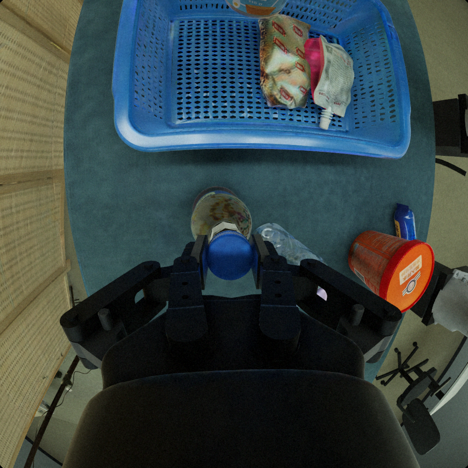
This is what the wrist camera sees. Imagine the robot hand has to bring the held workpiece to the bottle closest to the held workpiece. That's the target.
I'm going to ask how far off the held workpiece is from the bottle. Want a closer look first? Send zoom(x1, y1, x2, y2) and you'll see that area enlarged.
zoom(170, 200, 270, 300)
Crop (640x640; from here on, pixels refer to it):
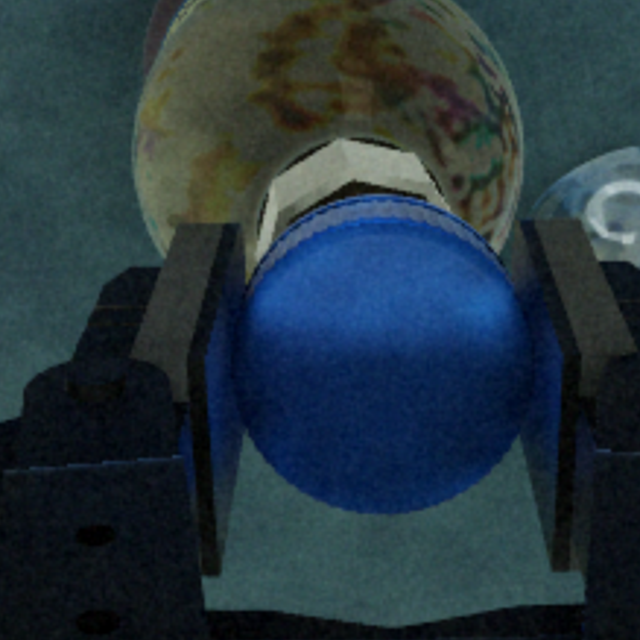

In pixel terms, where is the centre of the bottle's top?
[367, 272]

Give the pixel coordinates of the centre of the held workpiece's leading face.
[380, 336]

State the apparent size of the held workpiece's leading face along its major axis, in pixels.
283 px

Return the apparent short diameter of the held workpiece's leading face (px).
277 px

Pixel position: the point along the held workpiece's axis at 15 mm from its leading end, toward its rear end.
[383, 366]

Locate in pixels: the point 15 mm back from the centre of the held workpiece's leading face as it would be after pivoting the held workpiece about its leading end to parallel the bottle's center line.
[397, 390]

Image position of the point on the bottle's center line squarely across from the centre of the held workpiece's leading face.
[380, 311]

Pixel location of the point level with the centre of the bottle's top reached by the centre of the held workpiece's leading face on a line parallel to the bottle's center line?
[367, 295]

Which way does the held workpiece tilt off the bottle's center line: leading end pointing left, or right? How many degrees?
right, 2 degrees

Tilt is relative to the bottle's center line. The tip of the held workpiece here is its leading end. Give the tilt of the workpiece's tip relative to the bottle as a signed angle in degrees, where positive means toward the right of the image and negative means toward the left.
+2°

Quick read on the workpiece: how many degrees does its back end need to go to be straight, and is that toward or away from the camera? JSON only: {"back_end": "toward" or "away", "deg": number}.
{"back_end": "away", "deg": 11}

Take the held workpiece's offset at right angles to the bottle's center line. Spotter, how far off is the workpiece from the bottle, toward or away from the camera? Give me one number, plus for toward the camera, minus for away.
-3 mm

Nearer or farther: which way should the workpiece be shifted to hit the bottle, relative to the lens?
Nearer

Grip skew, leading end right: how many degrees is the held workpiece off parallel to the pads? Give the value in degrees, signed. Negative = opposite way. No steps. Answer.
-1
